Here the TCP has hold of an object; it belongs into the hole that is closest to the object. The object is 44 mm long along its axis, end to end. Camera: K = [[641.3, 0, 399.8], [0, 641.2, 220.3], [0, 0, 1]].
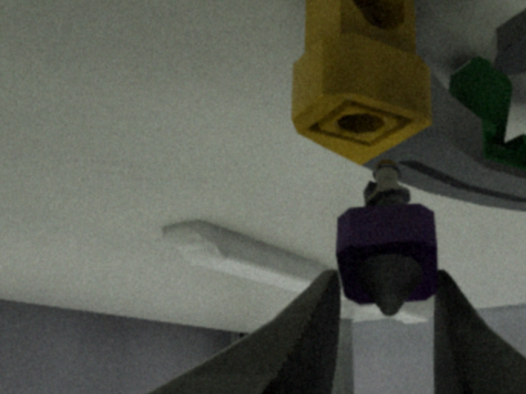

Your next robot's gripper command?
Tilt the object's tail end 25° away from the viewer, pivoting on its leading end. Move the object 6.3 mm to the left. Then slide it straight in.
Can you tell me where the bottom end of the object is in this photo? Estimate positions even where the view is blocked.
[386, 166]
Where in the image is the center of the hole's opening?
[361, 125]
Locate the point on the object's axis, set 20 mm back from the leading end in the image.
[387, 225]
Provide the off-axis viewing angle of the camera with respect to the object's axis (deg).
43
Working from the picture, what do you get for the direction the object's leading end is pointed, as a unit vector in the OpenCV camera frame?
[-0.03, -0.74, 0.67]
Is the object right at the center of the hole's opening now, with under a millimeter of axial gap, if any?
No
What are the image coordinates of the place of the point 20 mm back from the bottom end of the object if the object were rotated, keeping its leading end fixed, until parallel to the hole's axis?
[387, 243]
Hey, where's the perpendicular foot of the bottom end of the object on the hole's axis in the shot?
[361, 167]
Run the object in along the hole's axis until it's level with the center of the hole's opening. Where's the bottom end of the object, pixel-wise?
[385, 124]
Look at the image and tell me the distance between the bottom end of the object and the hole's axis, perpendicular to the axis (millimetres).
6.3
